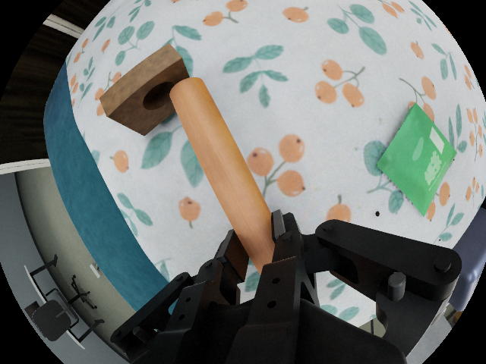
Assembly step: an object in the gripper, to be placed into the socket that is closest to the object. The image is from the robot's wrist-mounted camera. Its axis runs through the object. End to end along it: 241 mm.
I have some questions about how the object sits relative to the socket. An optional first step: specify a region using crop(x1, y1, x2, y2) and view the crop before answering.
crop(100, 70, 280, 250)
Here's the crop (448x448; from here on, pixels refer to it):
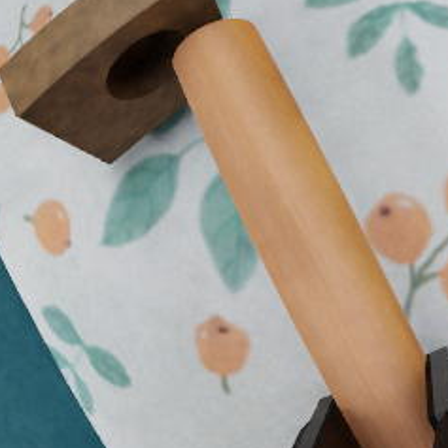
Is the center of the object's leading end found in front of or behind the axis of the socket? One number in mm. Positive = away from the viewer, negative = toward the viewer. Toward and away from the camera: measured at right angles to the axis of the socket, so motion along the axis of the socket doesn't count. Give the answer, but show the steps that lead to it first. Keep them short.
Leading end at [214, 45], socket at [149, 66]
Gap along the axis ≈ 4.8 mm
Pushed straight in, it lands at [206, 35]
Its miss has a component of 9.5 px away from the viewer
Scale that way ≈ 1.89 px/mm
Offset = 9.5 / 1.89 = 5.0 mm
So: 5.0
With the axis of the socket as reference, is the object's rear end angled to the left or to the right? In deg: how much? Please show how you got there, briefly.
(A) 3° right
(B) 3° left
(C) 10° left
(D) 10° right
Leading end at [214, 45]
50 mm back along its center line: [285, 191]
If it were straight, that would be at [312, 173]
The difference has a component of 32.6 px to the left
At about 3.81 px/mm, that's 32.6 / 3.81 = 8.6 mm
Its rear end leans asin(8.6 / 50) = 10° that way, so its leading end points to the right
So: C
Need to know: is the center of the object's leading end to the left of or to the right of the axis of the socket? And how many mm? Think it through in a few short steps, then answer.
Leading end at [214, 45], socket at [149, 66]
Gap along the axis ≈ 4.8 mm
Pushed straight in, it lands at [206, 35]
Its miss has a component of 64.3 px to the right
Scale that way ≈ 3.48 px/mm
Offset = 64.3 / 3.48 = 18.5 mm
So: Right, 18.5 mm
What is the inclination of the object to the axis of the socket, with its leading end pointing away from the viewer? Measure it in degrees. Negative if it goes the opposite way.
-1
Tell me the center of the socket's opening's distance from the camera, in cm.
13.4 cm
